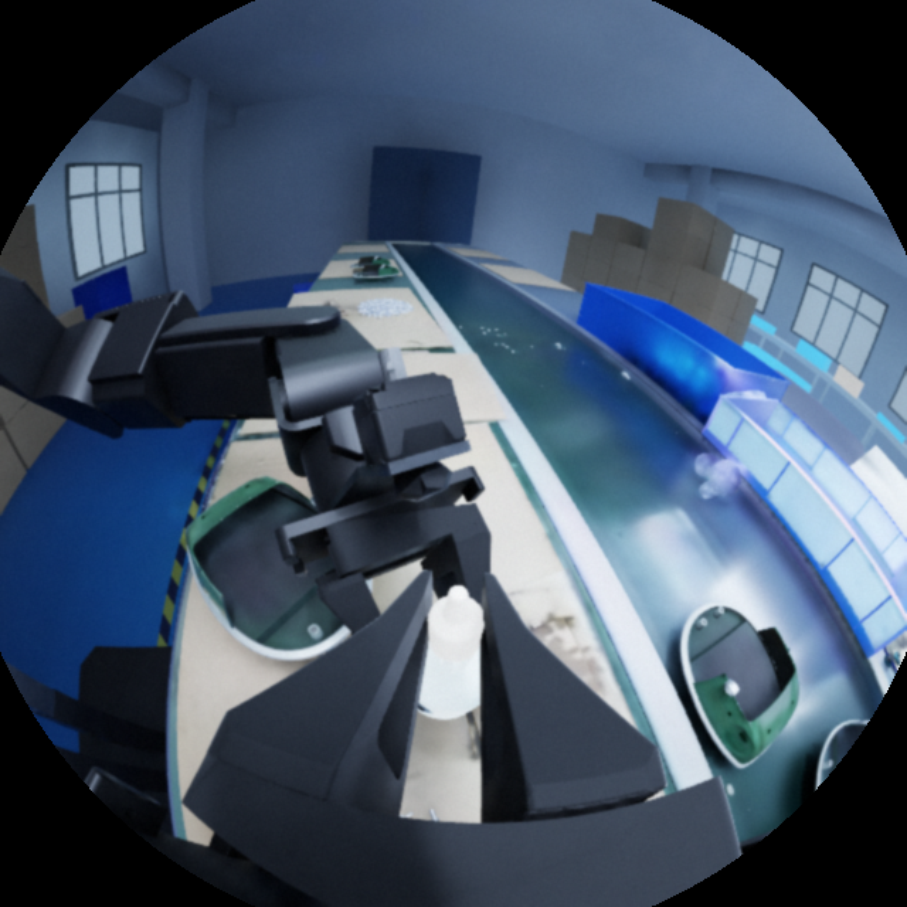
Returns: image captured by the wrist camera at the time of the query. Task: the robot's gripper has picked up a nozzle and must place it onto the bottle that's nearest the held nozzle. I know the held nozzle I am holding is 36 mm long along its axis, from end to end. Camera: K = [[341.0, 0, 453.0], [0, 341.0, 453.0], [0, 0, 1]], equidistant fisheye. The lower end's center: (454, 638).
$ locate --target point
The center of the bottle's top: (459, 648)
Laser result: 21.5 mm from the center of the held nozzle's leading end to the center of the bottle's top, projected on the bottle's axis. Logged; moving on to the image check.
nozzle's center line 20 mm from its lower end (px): (454, 615)
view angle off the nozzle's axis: 19.4°
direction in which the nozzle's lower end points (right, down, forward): [0.00, 0.77, 0.64]
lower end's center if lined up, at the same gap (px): (466, 630)
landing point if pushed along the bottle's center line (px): (448, 655)
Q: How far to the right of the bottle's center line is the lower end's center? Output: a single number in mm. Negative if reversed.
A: -2.7
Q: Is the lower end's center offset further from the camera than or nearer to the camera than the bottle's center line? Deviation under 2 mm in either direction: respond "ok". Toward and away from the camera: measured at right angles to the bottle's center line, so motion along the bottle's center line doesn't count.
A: nearer
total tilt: 6.0°
